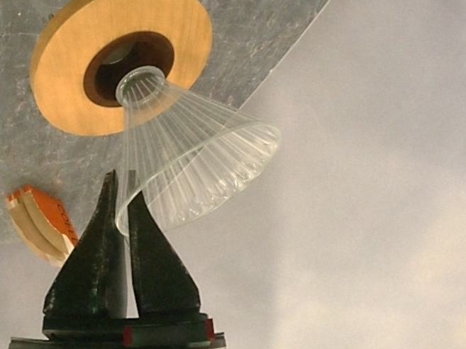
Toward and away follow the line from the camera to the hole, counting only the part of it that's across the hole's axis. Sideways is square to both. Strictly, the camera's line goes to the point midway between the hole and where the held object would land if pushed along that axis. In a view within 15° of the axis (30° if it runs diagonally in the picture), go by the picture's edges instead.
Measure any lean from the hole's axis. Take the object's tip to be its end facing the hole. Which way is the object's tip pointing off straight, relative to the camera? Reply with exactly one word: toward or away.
away
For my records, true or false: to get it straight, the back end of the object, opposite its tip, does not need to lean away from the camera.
False
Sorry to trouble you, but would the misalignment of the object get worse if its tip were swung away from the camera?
Yes
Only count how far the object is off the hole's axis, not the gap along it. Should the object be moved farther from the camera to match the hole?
No
